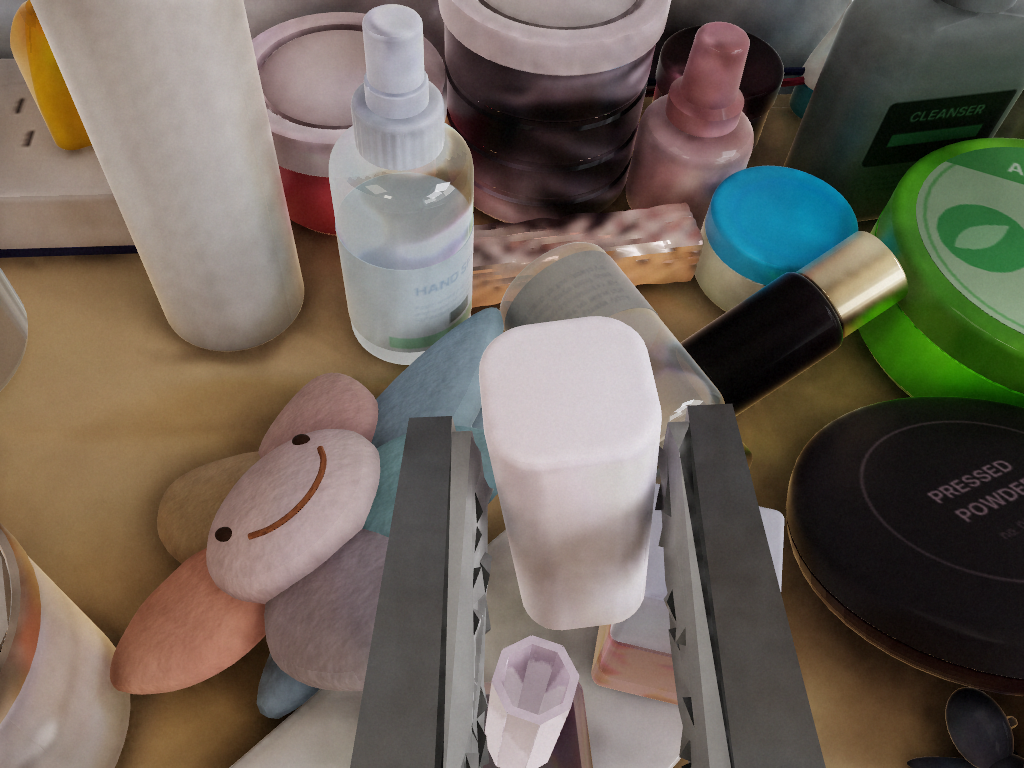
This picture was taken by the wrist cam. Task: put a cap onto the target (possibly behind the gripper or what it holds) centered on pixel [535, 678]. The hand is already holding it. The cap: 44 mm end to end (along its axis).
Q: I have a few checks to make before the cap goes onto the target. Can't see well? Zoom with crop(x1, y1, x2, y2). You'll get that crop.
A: crop(390, 298, 860, 768)
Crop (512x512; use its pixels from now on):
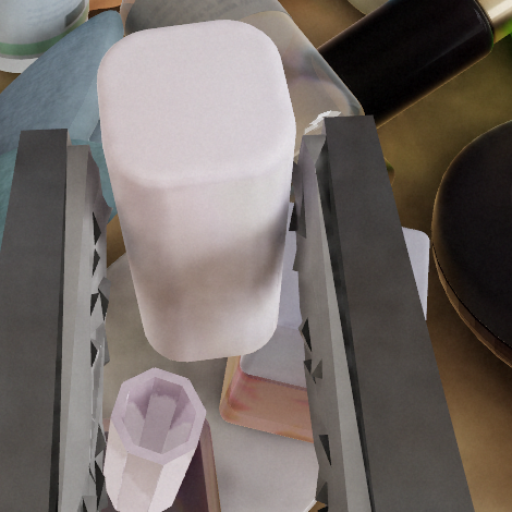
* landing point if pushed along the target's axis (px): (179, 386)
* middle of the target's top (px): (158, 414)
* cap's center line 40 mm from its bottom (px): (194, 116)
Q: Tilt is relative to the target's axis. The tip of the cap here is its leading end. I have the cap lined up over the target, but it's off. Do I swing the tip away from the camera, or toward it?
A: Toward the camera.
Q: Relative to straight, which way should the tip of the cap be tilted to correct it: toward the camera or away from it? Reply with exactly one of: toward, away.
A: toward
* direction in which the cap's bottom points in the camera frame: [0.09, 0.56, 0.82]
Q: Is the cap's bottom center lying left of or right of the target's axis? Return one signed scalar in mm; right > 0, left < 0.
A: 2
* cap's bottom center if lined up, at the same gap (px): (181, 328)
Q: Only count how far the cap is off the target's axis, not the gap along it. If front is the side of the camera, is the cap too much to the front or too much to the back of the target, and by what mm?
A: Too much to the back, 5 mm.
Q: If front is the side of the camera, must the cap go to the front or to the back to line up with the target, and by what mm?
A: To the front, 5 mm.
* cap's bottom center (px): (206, 294)
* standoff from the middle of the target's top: 35 mm
